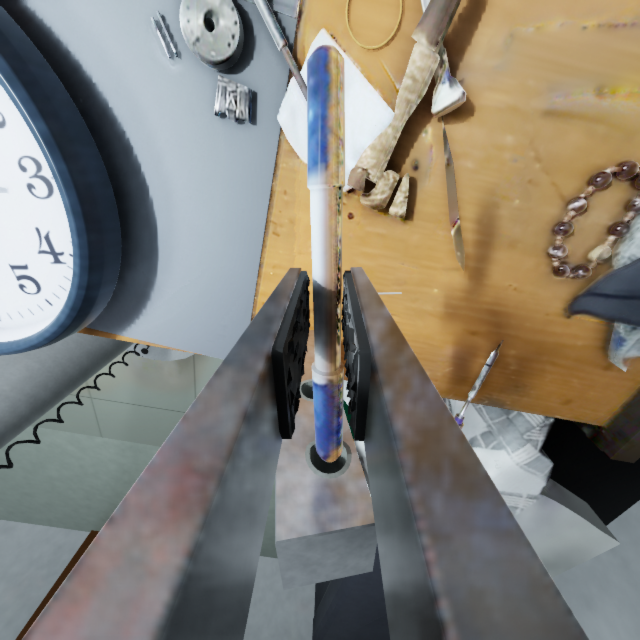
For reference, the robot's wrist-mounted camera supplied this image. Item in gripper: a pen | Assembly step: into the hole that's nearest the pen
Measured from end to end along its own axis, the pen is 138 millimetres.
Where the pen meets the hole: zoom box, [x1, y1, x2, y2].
[260, 360, 430, 530]
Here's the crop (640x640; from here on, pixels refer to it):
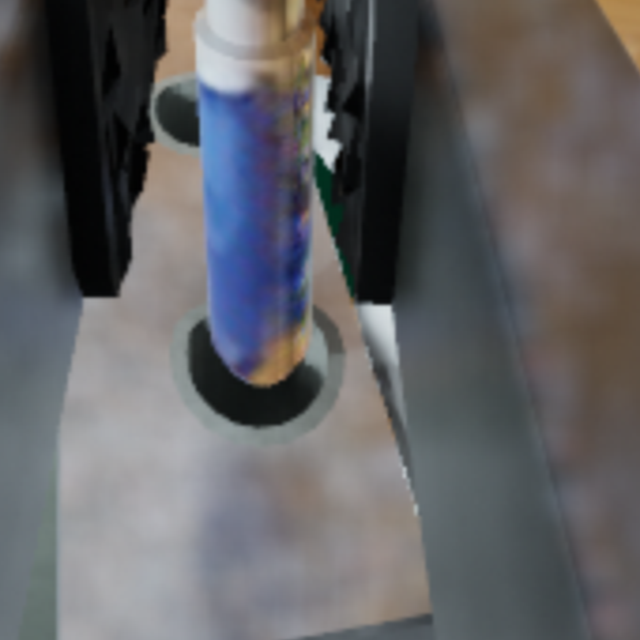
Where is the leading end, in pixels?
(260, 357)
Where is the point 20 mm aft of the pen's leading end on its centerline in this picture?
(259, 226)
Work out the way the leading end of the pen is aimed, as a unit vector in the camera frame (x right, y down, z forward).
[0.02, 0.92, 0.38]
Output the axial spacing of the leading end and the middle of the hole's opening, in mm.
5
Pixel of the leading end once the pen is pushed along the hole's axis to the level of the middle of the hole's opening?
(260, 382)
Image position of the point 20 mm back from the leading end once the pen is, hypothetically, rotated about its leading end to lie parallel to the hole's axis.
(259, 236)
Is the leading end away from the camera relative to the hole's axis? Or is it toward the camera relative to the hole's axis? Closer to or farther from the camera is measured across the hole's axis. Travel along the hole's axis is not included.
Toward
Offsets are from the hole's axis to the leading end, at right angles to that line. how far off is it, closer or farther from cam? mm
closer, 3 mm
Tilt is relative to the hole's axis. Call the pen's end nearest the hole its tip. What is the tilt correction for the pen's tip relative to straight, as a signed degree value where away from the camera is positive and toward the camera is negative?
+4°
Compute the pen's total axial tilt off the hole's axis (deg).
4
